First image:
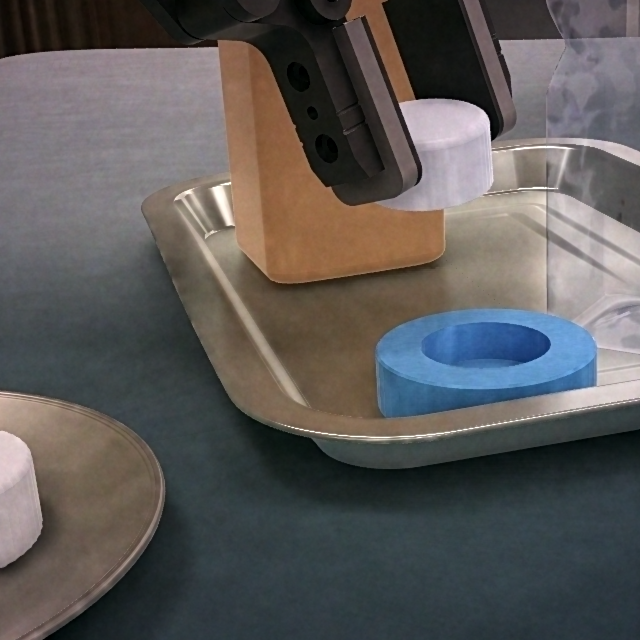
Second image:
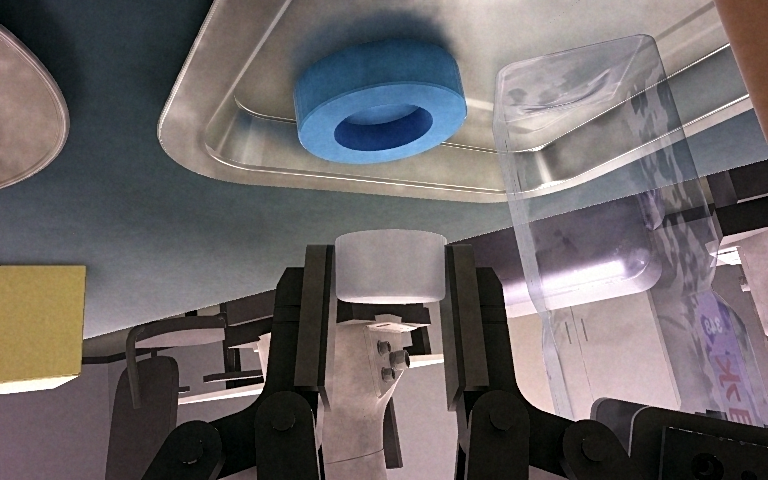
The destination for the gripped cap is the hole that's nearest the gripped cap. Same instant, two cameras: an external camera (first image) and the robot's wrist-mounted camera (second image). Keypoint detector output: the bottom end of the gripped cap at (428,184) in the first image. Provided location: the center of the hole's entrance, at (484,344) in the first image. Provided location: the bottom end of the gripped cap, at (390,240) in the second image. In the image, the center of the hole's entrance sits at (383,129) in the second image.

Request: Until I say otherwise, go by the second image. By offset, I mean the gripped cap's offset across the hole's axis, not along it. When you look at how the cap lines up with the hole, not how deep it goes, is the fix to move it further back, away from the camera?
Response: Yes
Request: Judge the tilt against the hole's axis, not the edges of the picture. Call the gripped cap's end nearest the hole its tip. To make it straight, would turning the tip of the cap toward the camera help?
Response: No
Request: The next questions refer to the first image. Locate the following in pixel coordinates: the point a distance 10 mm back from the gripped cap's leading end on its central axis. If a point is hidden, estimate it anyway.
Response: (425,143)
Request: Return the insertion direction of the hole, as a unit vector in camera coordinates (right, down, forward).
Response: [0.06, 0.94, 0.33]
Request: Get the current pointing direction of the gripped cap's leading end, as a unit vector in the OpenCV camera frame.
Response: [0.11, 0.87, 0.48]
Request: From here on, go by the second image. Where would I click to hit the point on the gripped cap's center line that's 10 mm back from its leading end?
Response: (391,277)
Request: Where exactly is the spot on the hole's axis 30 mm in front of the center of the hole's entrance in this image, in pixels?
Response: (399,223)
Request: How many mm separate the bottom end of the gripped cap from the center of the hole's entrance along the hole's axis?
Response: 37.7 mm
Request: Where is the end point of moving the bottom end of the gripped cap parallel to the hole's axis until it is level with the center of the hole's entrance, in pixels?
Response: (370,112)
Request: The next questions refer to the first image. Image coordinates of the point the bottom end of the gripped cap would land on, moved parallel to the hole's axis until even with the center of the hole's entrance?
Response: (434,339)
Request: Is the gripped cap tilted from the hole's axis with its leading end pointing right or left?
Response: right
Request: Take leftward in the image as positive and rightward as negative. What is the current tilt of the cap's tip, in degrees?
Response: -2°
